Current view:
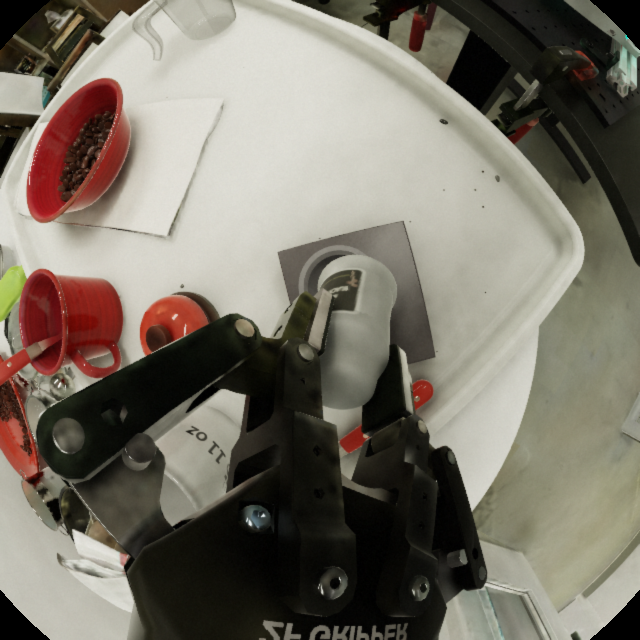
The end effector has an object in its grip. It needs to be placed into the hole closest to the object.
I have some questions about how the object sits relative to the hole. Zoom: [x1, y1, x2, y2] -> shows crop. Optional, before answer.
[250, 140, 550, 440]
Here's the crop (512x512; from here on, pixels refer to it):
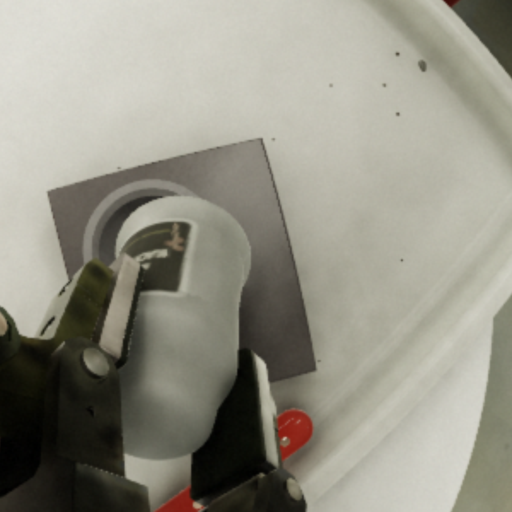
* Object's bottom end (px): (183, 255)
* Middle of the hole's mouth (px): (152, 248)
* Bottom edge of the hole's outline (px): (152, 310)
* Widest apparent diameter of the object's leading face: 134 px
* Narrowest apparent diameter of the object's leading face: 112 px
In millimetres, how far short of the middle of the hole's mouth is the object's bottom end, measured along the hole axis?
Can't tell exactly when looking along the axis: about 7 to 26 mm. A look from the side would settle it.
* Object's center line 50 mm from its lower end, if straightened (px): (191, 249)
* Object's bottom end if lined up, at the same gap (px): (150, 246)
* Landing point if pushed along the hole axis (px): (181, 256)
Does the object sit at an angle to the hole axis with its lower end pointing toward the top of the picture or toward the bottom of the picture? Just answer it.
Up
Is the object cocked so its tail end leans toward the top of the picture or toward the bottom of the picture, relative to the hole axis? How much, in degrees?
Down, 34 degrees
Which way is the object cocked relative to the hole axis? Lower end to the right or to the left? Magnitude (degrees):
Right, 8 degrees
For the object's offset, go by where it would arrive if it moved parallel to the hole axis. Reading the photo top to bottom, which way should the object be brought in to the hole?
Toward the top
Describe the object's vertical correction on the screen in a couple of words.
Move it up
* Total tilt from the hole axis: 36 degrees
